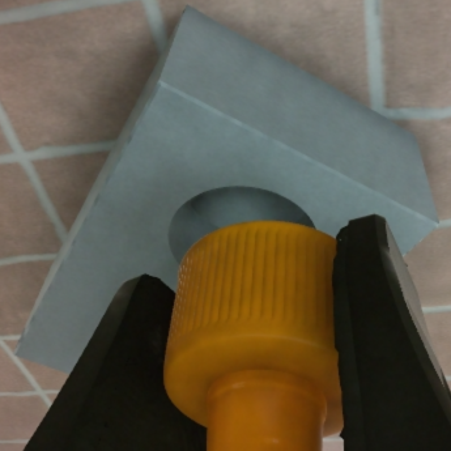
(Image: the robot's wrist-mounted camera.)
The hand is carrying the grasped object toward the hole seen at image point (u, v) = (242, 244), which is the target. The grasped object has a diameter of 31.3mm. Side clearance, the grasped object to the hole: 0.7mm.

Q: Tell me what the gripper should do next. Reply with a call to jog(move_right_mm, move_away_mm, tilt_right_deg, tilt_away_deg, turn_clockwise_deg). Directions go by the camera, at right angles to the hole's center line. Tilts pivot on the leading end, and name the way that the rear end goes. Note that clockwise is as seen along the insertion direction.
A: jog(-6.1, 16.4, 1, -2, 0)
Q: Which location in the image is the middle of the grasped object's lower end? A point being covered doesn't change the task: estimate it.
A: (272, 285)
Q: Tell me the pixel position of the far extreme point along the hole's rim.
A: (240, 292)
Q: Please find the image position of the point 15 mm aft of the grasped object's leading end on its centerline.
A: (266, 366)
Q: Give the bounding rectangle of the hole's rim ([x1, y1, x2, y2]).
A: [168, 186, 318, 292]
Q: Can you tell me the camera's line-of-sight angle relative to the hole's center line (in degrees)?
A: 46
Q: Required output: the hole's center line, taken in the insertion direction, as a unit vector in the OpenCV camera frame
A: [0.07, -0.64, 0.76]
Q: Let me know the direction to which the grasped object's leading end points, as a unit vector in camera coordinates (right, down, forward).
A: [0.09, -0.67, 0.74]
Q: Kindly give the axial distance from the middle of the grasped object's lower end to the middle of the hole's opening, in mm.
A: 24.9
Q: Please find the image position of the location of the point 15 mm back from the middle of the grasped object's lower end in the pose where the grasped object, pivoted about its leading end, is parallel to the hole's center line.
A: (268, 365)
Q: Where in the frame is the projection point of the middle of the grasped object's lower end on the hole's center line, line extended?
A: (233, 341)
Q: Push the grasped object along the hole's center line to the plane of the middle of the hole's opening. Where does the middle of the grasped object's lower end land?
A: (276, 188)
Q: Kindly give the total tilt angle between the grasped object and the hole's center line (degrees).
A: 2
